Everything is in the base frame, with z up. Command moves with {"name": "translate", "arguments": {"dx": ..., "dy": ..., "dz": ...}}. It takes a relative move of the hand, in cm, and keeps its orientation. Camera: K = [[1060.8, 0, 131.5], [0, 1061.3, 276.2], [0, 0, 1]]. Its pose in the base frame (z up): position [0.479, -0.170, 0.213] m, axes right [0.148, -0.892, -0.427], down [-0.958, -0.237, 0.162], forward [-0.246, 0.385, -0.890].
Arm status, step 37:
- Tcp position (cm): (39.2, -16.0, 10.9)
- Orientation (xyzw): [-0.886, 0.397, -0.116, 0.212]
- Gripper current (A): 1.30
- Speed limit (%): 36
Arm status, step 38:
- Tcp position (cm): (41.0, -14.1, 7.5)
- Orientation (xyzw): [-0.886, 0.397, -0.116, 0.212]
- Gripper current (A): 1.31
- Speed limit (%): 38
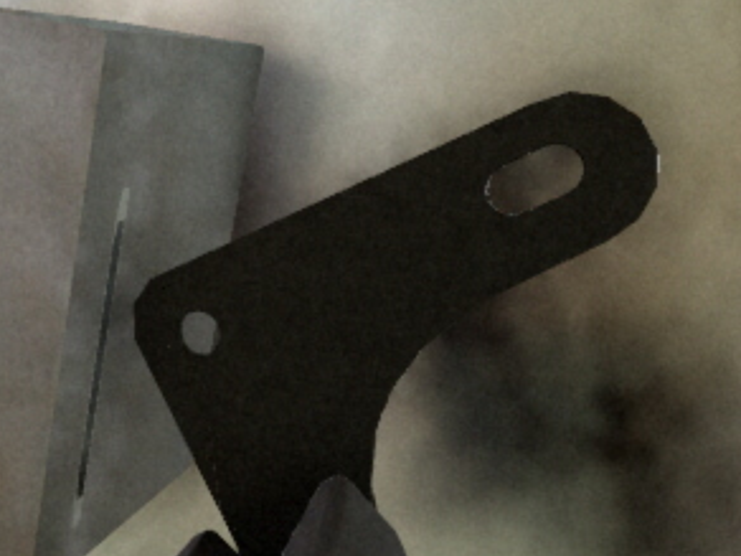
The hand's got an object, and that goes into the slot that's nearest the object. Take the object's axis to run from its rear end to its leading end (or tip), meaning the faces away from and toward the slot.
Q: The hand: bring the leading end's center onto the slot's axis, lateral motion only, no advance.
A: {"name": "translate", "arguments": {"dx": -1.2, "dy": 0.0, "dz": -0.2}}

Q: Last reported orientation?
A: [-0.886, 0.397, -0.116, 0.212]

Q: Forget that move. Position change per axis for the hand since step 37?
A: (1.8, 1.9, -3.4)

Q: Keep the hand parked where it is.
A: {"name": "translate", "arguments": {"dx": 0.0, "dy": 0.0, "dz": 0.0}}
